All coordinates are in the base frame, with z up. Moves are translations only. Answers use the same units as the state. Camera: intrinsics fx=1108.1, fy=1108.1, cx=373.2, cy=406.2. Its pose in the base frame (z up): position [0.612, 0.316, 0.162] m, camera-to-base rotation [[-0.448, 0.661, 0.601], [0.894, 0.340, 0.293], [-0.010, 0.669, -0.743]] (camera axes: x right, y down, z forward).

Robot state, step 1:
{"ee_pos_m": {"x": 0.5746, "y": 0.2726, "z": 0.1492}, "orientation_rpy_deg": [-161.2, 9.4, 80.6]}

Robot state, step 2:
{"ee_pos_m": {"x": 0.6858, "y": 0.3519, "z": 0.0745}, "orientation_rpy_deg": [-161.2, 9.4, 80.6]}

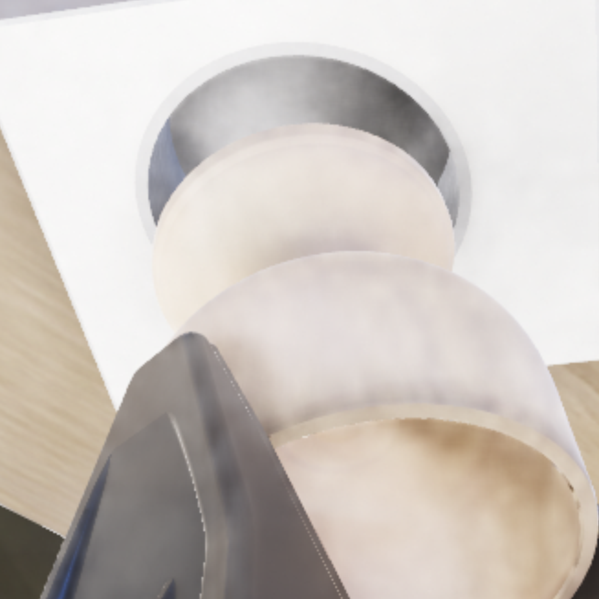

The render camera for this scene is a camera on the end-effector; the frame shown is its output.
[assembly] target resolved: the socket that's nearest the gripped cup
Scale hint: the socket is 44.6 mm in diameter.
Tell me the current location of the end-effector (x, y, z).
{"x": 0.6858, "y": 0.3519, "z": 0.0745}
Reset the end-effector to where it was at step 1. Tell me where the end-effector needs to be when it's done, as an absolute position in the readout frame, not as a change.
{"x": 0.5746, "y": 0.2726, "z": 0.1492}
